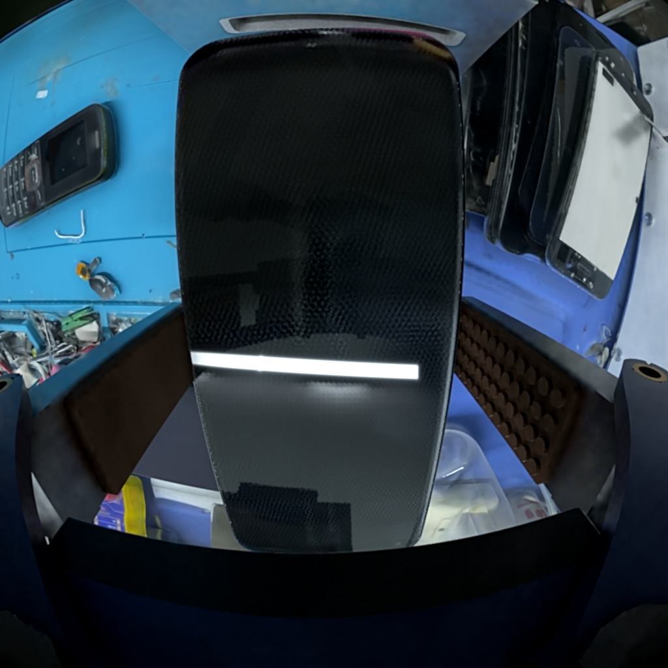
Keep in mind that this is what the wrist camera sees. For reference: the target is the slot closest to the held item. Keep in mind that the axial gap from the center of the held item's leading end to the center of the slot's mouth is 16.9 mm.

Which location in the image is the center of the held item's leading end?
[318, 34]
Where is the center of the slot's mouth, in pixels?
[342, 22]
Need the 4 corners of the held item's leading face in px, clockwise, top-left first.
[203, 40], [435, 33], [427, 48], [213, 54]
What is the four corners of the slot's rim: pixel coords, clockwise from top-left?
[227, 19], [457, 31], [448, 44], [236, 32]
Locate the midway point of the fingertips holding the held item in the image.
[321, 323]
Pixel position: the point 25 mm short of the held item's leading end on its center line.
[318, 109]
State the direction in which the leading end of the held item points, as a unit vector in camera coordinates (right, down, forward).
[-0.01, -0.96, -0.29]
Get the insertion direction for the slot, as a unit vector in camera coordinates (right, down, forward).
[0.07, -0.93, -0.36]
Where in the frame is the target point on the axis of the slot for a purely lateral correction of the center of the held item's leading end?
[338, 61]
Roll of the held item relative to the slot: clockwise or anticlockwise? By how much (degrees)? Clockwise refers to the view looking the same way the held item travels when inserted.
Clockwise, 0.9 degrees
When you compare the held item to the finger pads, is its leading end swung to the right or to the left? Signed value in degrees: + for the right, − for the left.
0.3
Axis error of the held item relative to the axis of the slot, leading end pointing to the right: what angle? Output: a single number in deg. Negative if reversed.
-4.2
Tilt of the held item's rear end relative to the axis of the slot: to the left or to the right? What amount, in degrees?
Right, 4.2 degrees
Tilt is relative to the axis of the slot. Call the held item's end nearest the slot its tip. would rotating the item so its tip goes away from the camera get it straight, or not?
no
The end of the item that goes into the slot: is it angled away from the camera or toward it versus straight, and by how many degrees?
Away from the camera, 4.6°
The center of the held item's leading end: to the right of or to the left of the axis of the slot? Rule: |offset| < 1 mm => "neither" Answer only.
Left
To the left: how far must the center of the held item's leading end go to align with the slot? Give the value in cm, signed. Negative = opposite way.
-0.7
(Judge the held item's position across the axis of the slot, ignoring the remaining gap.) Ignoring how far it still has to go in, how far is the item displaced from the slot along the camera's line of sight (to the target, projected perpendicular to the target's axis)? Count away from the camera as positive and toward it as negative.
-18 mm
